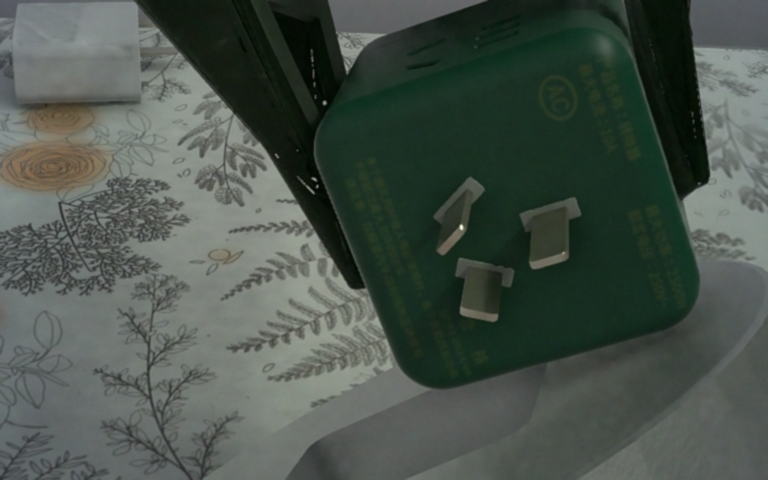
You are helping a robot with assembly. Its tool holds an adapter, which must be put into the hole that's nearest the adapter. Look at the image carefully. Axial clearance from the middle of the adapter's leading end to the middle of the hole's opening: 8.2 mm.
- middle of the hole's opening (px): [406, 435]
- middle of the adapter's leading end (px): [558, 304]
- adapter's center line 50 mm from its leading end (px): [476, 72]
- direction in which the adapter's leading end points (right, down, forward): [0.35, 0.89, 0.31]
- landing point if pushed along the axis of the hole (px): [576, 341]
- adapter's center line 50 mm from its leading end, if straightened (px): [447, 77]
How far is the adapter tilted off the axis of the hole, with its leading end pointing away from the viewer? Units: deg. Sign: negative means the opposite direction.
13
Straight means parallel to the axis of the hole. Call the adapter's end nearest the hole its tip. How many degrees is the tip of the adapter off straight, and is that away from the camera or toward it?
13°, away from the camera
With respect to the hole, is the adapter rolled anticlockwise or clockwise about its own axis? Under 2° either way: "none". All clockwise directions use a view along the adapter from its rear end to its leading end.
none
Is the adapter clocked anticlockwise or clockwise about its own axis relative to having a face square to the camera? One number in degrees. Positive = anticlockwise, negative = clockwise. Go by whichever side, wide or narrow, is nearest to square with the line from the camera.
-8
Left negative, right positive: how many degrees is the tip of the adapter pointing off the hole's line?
-5°
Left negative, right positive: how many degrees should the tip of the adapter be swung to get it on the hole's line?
5°
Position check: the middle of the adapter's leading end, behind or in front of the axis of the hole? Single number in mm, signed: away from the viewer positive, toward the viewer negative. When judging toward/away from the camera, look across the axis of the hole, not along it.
8
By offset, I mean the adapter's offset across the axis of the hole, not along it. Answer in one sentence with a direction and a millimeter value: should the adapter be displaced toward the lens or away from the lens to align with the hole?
It should be displaced 8 mm toward the lens.
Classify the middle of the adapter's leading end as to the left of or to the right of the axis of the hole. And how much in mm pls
right, 38 mm
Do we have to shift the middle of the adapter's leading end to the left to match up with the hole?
yes
